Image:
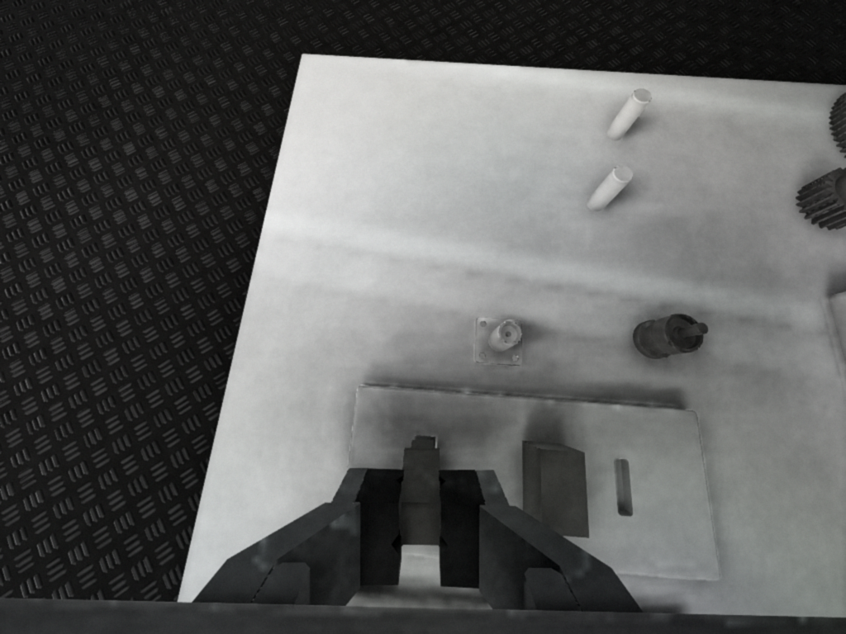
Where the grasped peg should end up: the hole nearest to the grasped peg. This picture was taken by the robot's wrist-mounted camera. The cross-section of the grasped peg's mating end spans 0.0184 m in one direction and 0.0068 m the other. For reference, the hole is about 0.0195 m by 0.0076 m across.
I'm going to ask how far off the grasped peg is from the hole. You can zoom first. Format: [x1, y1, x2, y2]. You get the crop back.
[360, 410, 490, 540]
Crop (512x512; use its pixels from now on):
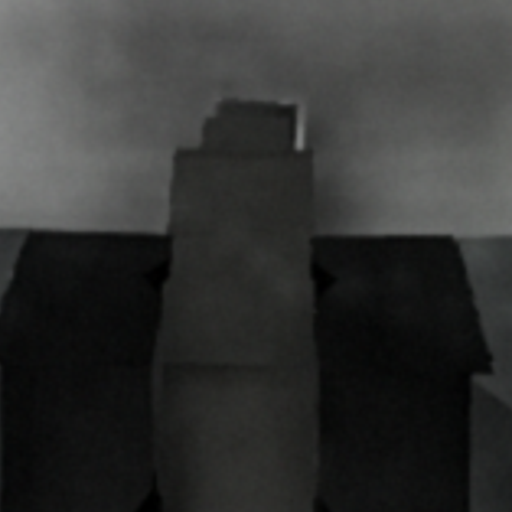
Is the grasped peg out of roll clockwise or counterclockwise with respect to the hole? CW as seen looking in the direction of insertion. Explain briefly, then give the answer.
Across its leading end, its midline runs from (205, 232) to (290, 233)
Matched to the hole, that would run from (205, 229) to (290, 236)
So it's rolled about 4° counterclockwise
So: counterclockwise
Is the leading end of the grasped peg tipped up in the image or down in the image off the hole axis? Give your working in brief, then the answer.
Leading end at (247, 233)
20 mm back along its center line: (239, 388)
If it were straight, that would be at (248, 310)
The difference has a component of 81.1 px down in the image
At about 17.71 px/mm, that's 81.1 / 17.71 = 4.6 mm
Its rear end leans asin(4.6 / 20) = 13° that way, so its leading end points up in the image
So: up
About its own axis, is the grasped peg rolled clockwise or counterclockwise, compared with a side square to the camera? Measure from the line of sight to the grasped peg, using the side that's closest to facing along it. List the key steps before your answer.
Across its leading end, its midline runs from (205, 232) to (290, 233)
Square to the camera, that would run from (205, 230) to (290, 235)
So it's rolled about 3° counterclockwise
So: counterclockwise
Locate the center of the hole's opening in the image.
(252, 226)
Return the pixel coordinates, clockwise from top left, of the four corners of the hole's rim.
(216, 97), (305, 104), (290, 363), (196, 355)
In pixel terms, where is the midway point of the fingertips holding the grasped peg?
(242, 324)
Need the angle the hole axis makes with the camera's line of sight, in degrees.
12°
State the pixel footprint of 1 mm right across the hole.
12.1
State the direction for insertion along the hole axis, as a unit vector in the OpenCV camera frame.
[0.00, 0.25, 0.97]
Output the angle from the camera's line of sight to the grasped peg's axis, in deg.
26°
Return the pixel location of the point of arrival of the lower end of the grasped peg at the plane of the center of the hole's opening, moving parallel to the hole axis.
(247, 223)
